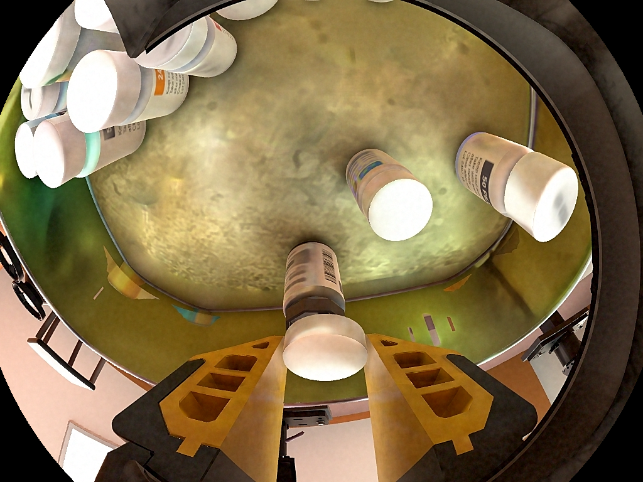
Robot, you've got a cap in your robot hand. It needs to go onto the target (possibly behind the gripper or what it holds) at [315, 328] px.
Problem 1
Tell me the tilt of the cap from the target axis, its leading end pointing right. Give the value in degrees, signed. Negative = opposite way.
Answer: 3

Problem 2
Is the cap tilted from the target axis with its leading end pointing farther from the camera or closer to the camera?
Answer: farther

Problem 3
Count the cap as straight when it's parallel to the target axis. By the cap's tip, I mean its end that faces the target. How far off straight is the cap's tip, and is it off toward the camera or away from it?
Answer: 6°, away from the camera

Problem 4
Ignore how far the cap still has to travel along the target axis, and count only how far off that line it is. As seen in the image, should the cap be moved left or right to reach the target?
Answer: Left

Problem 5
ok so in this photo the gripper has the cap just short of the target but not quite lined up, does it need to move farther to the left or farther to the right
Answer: farther to the left

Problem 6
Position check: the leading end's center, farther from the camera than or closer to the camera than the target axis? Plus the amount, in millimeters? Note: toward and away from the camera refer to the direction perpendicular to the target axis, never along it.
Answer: closer, 2 mm

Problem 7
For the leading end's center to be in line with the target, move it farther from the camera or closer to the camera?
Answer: farther

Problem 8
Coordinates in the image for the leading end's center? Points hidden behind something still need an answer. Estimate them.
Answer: (325, 340)

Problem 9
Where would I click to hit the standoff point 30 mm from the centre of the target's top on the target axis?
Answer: (318, 391)

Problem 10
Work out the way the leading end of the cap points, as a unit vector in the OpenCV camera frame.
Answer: [0.00, -0.46, 0.89]

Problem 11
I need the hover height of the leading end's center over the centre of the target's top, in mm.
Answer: 8 mm

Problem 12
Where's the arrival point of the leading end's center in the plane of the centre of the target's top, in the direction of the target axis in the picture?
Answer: (323, 325)

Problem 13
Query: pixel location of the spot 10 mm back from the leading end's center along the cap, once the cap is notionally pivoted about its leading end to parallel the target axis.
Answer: (326, 361)
